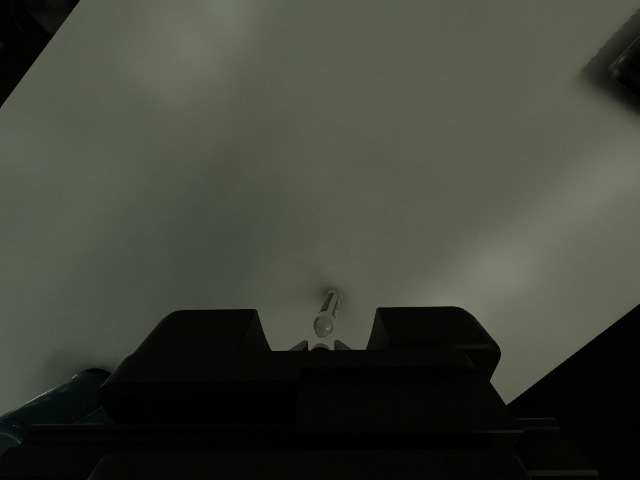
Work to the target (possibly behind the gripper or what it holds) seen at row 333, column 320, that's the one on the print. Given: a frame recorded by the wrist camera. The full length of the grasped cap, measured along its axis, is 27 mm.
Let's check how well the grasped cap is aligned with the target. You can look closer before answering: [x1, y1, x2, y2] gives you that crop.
[270, 320, 370, 420]
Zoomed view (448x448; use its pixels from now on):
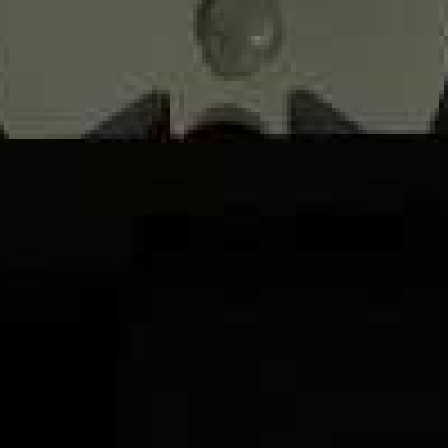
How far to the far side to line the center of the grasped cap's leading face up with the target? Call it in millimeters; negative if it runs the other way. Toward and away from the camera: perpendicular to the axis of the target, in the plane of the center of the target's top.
-5.2
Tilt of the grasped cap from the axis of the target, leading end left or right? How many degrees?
0 degrees
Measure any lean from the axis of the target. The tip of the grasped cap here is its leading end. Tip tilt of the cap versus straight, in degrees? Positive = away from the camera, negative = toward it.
+14°
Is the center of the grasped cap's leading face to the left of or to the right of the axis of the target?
right
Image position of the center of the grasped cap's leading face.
(229, 155)
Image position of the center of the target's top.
(226, 62)
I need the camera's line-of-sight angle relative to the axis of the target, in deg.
25 degrees
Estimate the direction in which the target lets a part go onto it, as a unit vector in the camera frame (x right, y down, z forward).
[0.13, -0.02, 0.99]
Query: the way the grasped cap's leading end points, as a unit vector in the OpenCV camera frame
[0.07, 0.21, 0.98]
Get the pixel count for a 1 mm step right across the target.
5.9
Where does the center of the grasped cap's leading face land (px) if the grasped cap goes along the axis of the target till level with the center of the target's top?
(243, 98)
